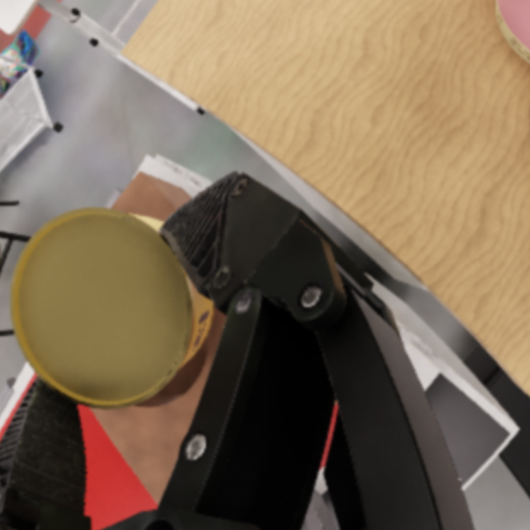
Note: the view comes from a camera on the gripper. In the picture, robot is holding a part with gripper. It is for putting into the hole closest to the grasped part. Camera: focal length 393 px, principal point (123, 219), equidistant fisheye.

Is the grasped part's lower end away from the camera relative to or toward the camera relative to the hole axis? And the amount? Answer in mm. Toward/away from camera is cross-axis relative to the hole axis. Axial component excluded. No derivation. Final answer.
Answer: Toward, 9 mm

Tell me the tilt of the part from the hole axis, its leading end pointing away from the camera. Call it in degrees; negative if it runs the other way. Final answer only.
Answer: +11

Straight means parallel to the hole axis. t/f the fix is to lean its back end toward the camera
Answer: false

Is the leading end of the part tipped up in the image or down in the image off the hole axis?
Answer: Up

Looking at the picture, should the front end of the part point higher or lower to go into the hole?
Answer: lower

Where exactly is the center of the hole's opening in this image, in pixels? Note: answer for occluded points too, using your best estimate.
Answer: (136, 332)

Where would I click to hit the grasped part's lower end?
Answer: (133, 298)

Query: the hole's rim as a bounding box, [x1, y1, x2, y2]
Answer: [78, 254, 209, 406]

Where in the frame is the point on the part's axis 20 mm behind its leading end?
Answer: (114, 304)

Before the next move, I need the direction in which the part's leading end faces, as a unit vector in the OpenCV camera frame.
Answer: [0.40, 0.07, 0.91]

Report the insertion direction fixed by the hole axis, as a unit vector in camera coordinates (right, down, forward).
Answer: [0.59, 0.12, 0.80]

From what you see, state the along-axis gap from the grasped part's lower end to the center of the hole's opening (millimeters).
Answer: 12 mm

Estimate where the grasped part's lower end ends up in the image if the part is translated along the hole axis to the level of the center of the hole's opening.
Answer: (147, 297)

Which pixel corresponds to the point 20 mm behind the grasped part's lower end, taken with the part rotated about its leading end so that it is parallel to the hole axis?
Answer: (104, 300)
